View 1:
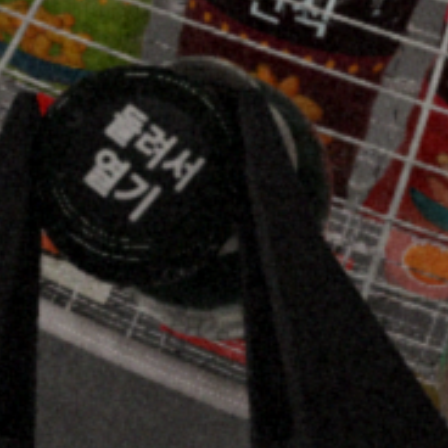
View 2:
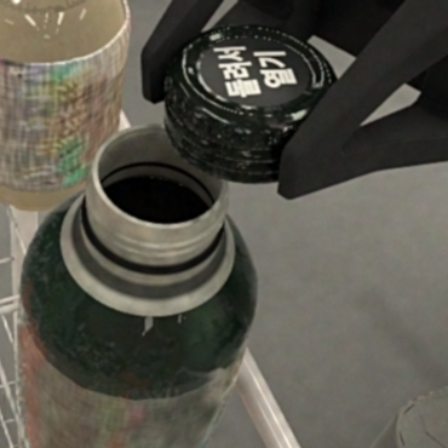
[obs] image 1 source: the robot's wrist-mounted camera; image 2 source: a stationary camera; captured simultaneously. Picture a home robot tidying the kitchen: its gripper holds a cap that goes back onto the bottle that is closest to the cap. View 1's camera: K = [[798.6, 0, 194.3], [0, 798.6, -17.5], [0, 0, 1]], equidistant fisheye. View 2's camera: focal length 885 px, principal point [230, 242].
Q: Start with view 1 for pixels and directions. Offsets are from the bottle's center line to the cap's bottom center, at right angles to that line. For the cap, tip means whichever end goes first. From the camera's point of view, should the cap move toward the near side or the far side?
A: Toward the far side.

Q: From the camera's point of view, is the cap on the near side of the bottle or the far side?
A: The near side.

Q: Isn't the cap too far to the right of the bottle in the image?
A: No

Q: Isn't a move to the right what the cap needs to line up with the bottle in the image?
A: Yes

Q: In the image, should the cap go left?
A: No

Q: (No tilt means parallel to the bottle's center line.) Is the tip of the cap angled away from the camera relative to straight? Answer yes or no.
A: yes

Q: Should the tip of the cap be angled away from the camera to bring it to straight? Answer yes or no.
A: no

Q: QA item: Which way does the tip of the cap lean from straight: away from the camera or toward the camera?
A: The tip leans 2.6° away from the camera.

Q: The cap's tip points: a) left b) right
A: a
